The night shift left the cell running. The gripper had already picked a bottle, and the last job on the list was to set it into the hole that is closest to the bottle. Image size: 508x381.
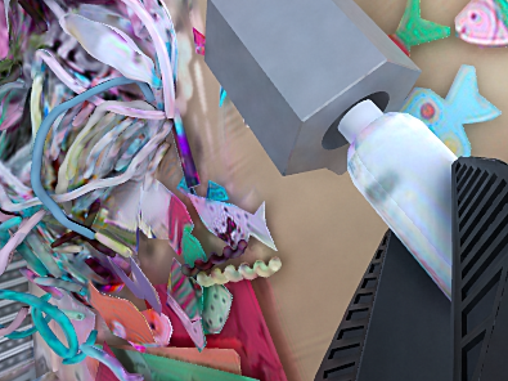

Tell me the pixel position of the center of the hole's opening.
[356, 121]

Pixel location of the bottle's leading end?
[355, 115]

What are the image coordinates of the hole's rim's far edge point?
[365, 131]

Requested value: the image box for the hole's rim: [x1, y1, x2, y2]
[321, 91, 389, 149]

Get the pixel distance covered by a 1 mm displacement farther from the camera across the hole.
0.9

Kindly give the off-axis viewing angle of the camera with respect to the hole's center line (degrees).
70

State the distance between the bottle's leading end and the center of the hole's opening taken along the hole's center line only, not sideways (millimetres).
1.5

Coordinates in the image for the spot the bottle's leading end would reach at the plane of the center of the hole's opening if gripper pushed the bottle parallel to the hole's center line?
[352, 112]

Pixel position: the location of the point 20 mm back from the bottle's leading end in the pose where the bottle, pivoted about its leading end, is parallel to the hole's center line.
[390, 158]

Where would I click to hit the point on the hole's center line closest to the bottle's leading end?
[359, 124]

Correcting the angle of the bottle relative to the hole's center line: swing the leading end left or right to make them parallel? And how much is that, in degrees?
2° right

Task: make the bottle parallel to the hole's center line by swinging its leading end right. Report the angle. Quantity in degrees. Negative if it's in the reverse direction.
2

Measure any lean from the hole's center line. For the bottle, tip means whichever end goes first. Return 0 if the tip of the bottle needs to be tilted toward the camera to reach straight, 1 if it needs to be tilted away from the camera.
1

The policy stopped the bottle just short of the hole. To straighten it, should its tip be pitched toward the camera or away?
Its tip should be pitched away from the camera.

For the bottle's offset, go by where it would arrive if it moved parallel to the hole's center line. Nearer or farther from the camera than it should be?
nearer
